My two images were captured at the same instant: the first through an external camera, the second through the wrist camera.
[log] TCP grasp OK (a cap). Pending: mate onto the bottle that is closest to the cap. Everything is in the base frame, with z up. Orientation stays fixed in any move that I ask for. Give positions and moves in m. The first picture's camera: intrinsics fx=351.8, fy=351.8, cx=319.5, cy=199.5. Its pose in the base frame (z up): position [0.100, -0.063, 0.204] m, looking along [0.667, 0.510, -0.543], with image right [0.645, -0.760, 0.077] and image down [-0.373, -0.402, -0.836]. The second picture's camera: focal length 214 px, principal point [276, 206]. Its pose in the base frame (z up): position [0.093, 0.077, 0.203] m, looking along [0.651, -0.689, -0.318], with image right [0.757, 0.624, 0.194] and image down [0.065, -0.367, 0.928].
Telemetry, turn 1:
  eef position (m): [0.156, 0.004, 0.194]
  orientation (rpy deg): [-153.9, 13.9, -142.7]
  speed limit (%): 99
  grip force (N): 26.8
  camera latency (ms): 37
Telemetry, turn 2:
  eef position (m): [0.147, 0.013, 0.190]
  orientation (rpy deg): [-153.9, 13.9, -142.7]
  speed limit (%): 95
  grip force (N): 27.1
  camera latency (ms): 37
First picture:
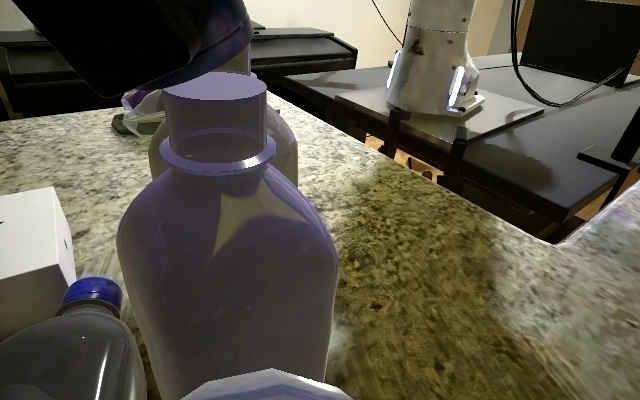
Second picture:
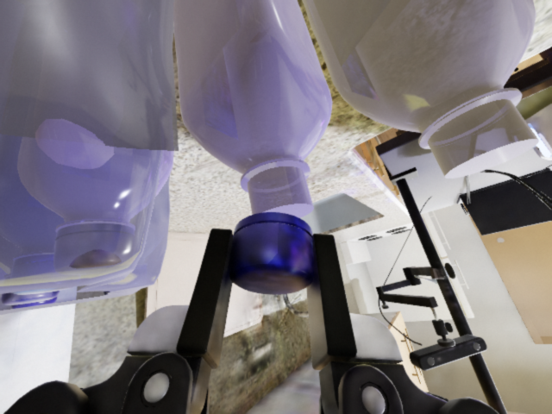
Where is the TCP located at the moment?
[0.147, 0.013, 0.190]
